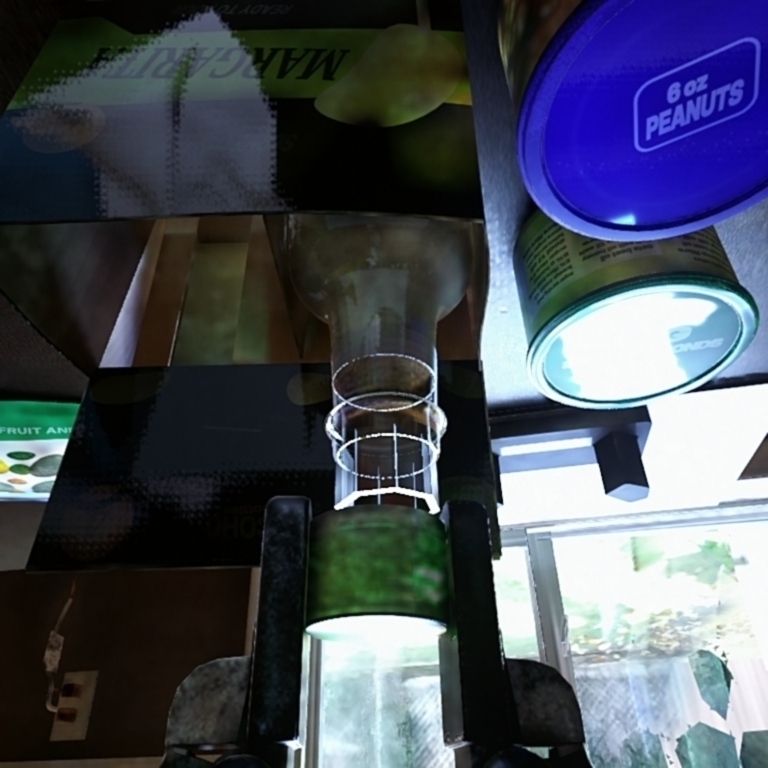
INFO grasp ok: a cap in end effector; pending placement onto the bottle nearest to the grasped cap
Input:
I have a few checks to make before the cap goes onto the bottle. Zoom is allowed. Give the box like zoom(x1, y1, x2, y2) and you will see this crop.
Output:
zoom(220, 420, 510, 710)
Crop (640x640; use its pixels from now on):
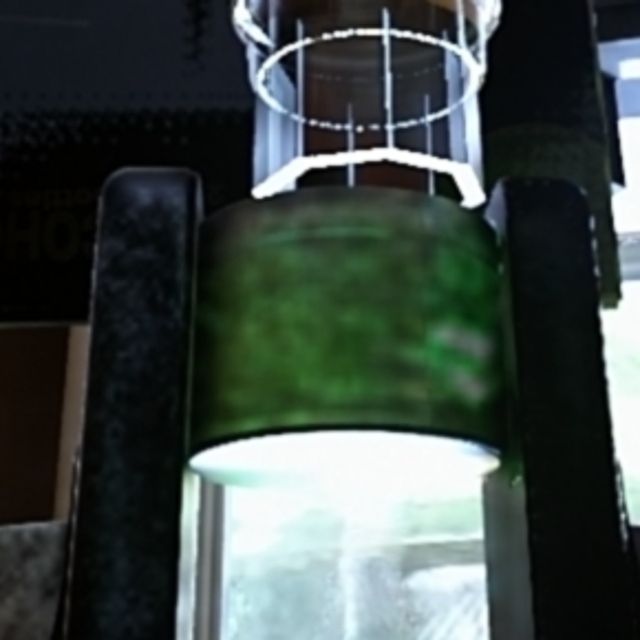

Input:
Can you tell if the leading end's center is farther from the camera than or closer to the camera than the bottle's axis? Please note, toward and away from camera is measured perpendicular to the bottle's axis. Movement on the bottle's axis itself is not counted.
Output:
closer

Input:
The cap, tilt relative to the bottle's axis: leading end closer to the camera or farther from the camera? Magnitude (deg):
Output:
0°

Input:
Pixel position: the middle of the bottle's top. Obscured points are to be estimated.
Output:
(370, 196)

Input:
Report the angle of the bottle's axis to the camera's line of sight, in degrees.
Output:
69°

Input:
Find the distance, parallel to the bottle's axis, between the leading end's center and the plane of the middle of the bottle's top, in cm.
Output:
0.58 cm

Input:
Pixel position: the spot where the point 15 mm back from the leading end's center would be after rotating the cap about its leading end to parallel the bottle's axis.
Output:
(347, 428)

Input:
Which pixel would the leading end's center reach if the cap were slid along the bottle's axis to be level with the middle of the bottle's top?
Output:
(343, 176)

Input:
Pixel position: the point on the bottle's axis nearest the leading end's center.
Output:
(372, 260)

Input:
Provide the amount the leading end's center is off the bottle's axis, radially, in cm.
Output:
0.53 cm
